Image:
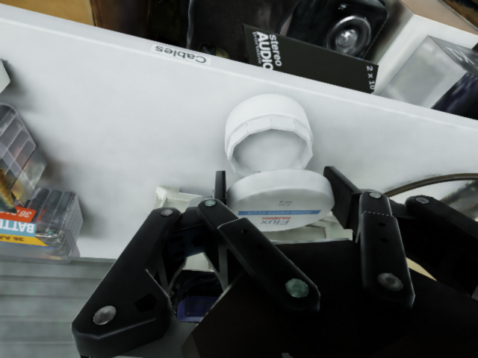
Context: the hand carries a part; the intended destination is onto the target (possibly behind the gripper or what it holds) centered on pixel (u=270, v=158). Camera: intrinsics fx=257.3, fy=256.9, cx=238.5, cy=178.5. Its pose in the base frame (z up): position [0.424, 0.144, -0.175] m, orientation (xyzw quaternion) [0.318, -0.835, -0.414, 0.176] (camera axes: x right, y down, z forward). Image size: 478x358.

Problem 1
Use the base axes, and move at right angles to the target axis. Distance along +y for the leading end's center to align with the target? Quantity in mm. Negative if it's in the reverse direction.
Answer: 0
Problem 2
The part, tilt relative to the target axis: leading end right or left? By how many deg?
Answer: 0°
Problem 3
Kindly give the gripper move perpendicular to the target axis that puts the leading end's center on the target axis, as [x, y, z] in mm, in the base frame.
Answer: [1.0, 0.1, 0.0]
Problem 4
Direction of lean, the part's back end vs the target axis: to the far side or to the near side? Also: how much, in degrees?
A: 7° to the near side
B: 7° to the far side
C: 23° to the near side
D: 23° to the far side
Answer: B
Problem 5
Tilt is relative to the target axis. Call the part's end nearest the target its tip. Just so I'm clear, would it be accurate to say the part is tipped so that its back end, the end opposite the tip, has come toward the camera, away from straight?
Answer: No
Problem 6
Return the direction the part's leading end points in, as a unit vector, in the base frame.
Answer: [0.10, -0.07, -0.99]
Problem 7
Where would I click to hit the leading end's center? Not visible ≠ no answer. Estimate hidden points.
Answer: (276, 195)
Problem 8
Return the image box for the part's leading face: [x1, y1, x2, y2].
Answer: [224, 167, 330, 214]
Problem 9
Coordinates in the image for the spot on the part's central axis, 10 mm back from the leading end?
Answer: (278, 210)
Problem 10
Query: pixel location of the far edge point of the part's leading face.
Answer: (278, 214)
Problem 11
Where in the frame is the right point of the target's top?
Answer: (313, 151)
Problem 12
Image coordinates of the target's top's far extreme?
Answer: (273, 182)
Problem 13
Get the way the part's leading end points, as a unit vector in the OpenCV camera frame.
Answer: [-0.06, -0.86, 0.50]
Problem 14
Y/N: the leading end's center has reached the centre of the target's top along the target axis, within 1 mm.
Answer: no
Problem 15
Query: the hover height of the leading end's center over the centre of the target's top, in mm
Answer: 29
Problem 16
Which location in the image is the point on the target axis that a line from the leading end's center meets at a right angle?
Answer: (275, 194)
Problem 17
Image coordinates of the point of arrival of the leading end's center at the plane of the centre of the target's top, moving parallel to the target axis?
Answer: (271, 158)
